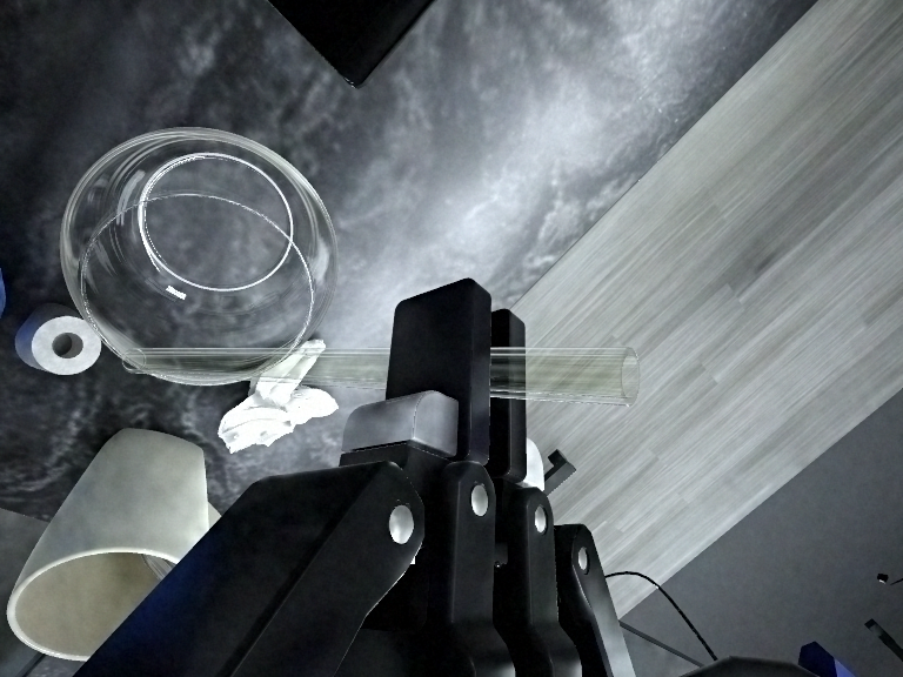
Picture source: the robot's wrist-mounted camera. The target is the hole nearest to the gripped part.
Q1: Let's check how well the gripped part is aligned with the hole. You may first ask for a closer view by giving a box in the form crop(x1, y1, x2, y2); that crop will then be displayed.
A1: crop(20, 260, 190, 430)
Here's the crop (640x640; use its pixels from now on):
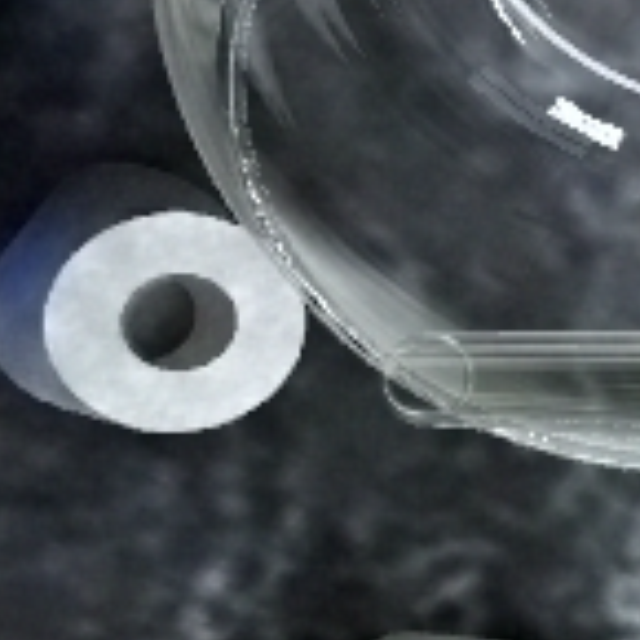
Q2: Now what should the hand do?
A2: Tilt the gripped part's back end 4 degrees toward the bottom of the picture, pivoting on its leading end. Move the gripped part 1 mm toward the top of the picture. Then slide it straight in.
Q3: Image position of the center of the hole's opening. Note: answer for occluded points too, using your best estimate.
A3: [180, 322]
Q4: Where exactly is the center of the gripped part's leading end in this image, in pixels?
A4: [427, 379]
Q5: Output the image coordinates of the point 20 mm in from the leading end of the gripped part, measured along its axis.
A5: [504, 381]
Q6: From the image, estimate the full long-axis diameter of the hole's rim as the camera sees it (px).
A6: 118
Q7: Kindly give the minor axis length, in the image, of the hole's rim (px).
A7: 98
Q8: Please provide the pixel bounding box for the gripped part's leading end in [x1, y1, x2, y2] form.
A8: [376, 333, 476, 424]
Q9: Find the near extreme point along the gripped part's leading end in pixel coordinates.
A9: [377, 370]
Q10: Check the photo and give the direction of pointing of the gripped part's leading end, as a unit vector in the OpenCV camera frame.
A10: [-0.78, 0.01, 0.62]
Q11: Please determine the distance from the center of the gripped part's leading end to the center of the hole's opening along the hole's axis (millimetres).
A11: 84
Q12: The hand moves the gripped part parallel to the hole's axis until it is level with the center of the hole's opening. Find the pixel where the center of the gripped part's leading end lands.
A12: [183, 333]
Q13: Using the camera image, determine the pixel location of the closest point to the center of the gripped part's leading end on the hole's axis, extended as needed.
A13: [423, 365]
